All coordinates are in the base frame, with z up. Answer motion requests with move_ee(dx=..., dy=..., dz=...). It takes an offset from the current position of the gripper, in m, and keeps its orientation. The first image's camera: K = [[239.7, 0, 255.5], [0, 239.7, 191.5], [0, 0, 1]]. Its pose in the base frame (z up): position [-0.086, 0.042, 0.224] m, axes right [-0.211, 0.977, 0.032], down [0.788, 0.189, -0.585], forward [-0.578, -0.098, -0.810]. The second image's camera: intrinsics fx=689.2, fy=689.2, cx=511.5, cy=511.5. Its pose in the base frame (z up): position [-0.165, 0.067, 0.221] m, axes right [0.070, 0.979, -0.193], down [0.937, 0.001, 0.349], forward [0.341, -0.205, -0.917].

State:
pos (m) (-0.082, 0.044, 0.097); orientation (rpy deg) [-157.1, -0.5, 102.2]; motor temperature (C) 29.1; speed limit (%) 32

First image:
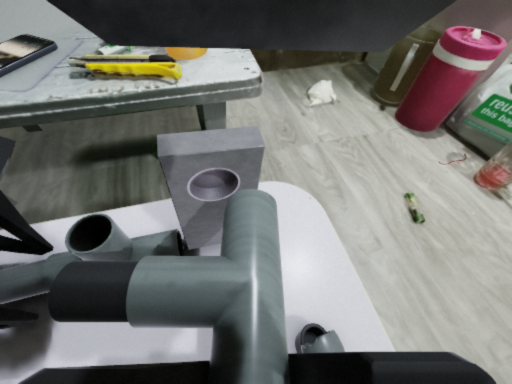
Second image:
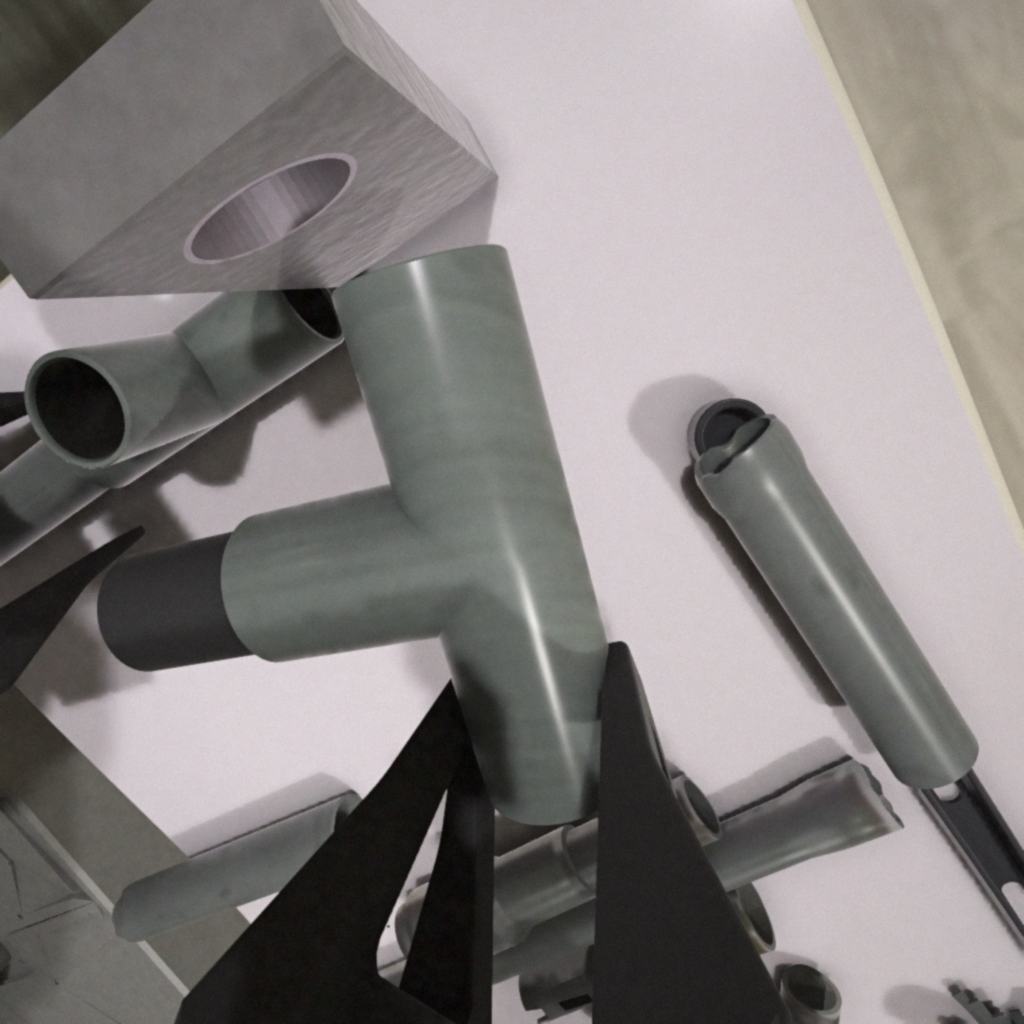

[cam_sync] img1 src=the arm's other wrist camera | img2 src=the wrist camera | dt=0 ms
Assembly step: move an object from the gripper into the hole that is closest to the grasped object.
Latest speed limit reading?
32%
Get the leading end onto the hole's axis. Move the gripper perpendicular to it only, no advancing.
move_ee(dx=0.009, dy=-0.017, dz=-0.004)
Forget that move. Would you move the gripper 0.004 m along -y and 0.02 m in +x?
move_ee(dx=0.020, dy=-0.004, dz=0.000)
